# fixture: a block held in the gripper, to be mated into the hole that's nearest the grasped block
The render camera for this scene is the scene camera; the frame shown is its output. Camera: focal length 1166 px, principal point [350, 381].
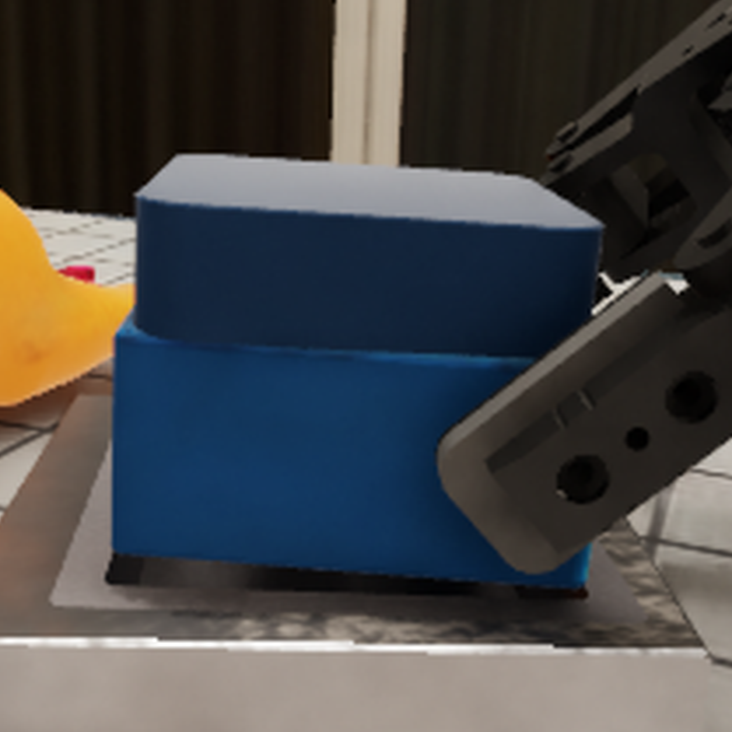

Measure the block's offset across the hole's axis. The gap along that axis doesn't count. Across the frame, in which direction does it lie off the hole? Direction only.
right
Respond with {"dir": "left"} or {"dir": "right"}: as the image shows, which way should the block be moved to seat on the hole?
{"dir": "left"}
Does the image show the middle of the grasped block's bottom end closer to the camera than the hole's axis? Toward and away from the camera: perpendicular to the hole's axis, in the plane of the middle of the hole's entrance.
Yes
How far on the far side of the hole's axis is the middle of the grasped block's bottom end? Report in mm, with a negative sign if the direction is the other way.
-6.7
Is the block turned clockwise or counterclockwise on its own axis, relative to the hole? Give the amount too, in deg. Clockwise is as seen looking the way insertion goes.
2° clockwise
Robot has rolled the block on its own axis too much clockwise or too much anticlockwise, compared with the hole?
clockwise
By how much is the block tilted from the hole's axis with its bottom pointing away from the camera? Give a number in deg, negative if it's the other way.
-1
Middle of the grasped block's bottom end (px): [343, 488]
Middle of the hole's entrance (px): [336, 498]
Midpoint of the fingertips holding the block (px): [445, 428]
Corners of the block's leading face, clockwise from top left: [167, 412], [522, 437], [587, 592], [92, 559]
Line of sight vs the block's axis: 69°
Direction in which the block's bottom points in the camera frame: [-0.07, 0.96, 0.28]
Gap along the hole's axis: 4.7 mm
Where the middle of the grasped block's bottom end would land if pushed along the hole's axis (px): [342, 514]
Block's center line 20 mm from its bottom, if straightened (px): [347, 371]
